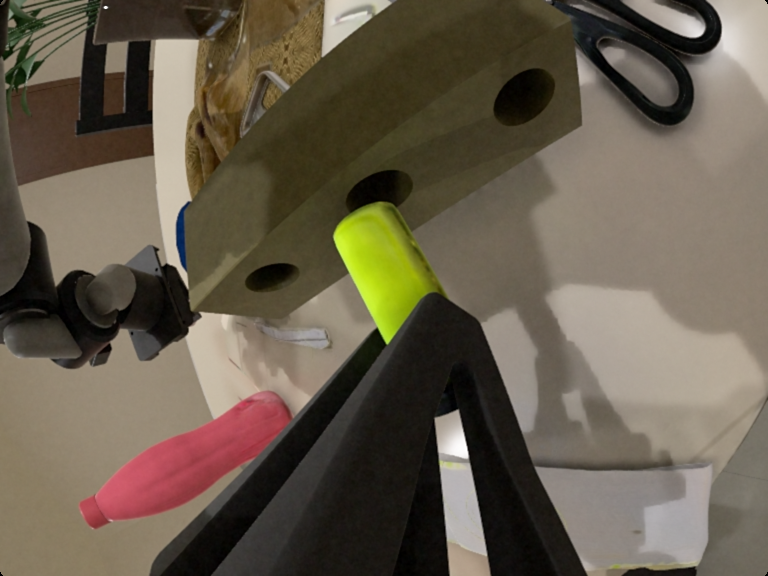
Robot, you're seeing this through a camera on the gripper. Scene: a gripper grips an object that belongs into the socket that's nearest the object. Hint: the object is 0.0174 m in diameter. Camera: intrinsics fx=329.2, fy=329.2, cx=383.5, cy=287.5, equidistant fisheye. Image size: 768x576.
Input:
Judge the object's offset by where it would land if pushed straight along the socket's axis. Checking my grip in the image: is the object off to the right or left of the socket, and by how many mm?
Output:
Left, 6.5 mm

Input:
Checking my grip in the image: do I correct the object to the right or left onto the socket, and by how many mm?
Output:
Right, 6.5 mm

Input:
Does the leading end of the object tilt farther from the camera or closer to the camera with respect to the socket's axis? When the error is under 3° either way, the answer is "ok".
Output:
closer

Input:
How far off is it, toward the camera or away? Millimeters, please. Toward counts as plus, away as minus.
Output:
+2.0 mm

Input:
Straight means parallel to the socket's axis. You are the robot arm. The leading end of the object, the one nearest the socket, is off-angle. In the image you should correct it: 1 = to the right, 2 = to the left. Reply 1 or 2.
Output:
1

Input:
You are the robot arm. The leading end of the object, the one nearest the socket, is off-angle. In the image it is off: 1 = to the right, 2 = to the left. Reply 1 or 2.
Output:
2
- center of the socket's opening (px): (380, 195)
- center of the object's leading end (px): (363, 220)
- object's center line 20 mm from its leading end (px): (402, 291)
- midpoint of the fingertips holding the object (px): (423, 324)
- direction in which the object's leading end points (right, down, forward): [-0.46, -0.87, 0.19]
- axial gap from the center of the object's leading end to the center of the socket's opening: 6.6 mm
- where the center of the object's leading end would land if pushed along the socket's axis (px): (355, 200)
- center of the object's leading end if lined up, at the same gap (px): (388, 214)
